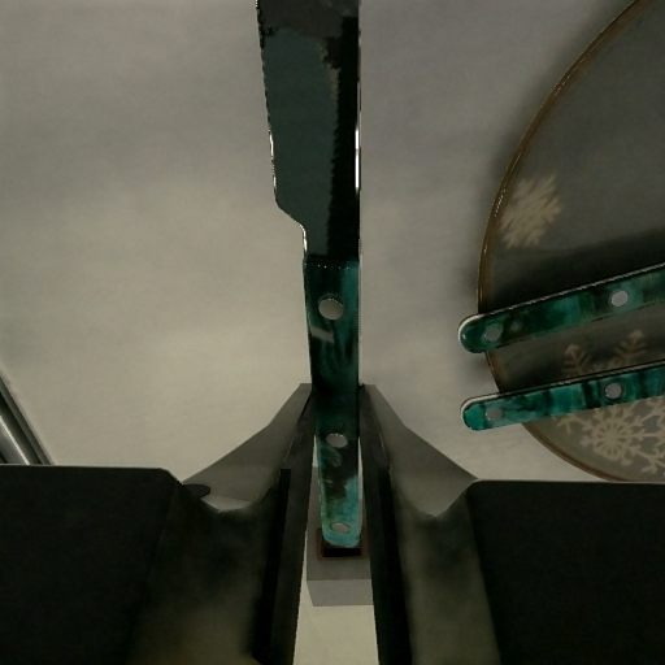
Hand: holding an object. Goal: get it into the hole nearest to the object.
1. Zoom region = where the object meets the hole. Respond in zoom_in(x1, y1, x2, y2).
zoom_in(310, 440, 440, 570)
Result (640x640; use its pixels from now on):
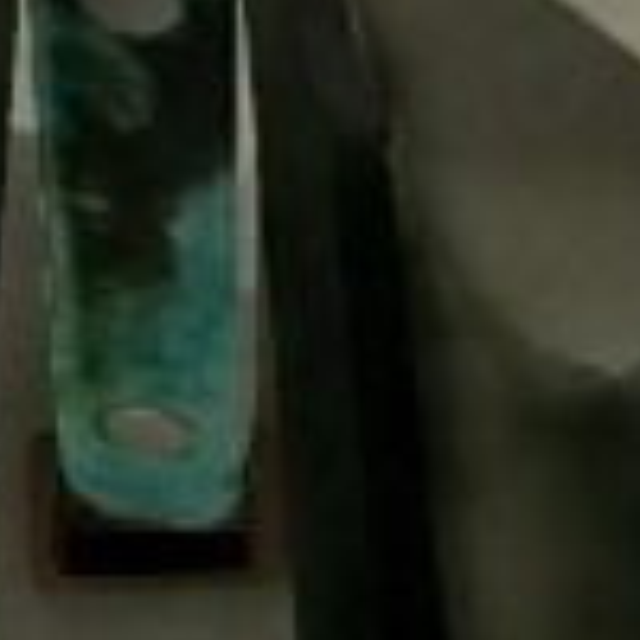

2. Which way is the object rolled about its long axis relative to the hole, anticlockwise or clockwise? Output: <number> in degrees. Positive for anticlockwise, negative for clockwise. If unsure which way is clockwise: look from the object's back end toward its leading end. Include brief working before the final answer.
Across its leading end, its midline runs from (103, 468) to (215, 488)
Matched to the hole, that would run from (102, 479) to (216, 477)
So it's rolled about 13° clockwise
Answer: -13

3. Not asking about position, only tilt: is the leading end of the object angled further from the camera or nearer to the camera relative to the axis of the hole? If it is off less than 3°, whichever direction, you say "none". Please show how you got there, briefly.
Leading end at (159, 478)
30 mm back along its center line: (151, 240)
If it were straight, that would be at (154, 337)
The difference has a component of 101.4 px further from the camera
At about 15.21 px/mm, that's 101.4 / 15.21 = 6.7 mm
Its back end leans asin(6.7 / 30) = 13° that way, so its leading end points nearer to the camera
Answer: nearer

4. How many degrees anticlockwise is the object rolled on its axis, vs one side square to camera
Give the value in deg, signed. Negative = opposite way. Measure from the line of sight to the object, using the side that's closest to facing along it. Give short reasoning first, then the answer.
Across its leading end, its midline runs from (103, 468) to (215, 488)
Square to the camera, that would run from (102, 480) to (216, 476)
So it's rolled about 13° clockwise
Answer: -13

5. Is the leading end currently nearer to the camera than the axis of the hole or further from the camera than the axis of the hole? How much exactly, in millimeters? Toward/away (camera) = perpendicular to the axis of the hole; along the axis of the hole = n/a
1.8 mm further
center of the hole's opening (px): (153, 507)
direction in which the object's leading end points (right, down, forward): [0.03, 0.77, 0.64]
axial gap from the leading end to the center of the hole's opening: 0.9 mm
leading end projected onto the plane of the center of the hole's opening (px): (159, 482)
